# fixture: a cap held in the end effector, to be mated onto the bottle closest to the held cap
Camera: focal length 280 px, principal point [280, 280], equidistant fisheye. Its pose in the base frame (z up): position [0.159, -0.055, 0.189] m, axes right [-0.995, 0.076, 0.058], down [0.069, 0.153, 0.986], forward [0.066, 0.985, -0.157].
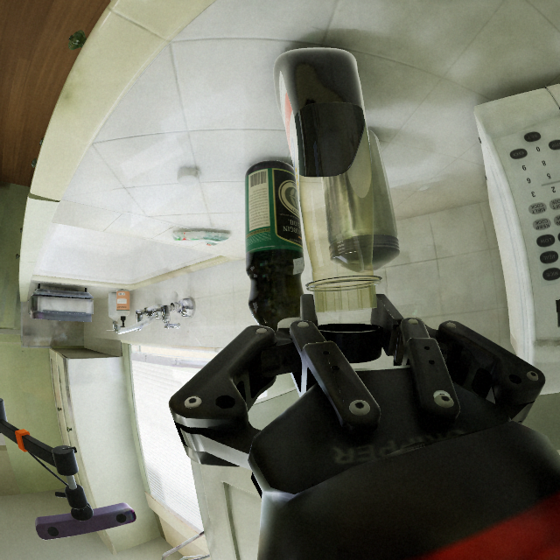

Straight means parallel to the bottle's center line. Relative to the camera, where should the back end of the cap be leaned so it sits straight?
Toward the camera

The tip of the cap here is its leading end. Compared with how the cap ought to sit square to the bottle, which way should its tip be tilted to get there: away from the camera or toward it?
Away from the camera

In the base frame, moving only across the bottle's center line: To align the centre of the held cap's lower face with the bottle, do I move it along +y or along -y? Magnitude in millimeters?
Can't tell exactly from this view: probably between 5.0 mm -y and 9.0 mm +y. I'd look again from closer, or from another side.

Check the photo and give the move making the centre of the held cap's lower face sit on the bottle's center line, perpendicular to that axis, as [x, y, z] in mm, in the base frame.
[-0.1, 0.7, 0.0]

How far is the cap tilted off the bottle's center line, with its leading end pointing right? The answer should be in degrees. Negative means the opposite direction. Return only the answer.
5.0

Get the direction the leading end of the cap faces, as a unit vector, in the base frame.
[-0.07, -0.12, -0.99]

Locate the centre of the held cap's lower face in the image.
[347, 326]

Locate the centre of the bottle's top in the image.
[345, 310]

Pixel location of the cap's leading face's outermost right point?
[383, 326]

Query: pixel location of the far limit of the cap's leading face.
[347, 322]

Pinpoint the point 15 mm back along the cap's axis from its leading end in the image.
[346, 353]

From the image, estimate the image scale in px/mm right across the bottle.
1.8

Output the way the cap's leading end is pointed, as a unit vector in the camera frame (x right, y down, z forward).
[0.00, -1.00, 0.04]

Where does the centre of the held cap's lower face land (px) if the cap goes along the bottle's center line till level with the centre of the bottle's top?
[345, 310]
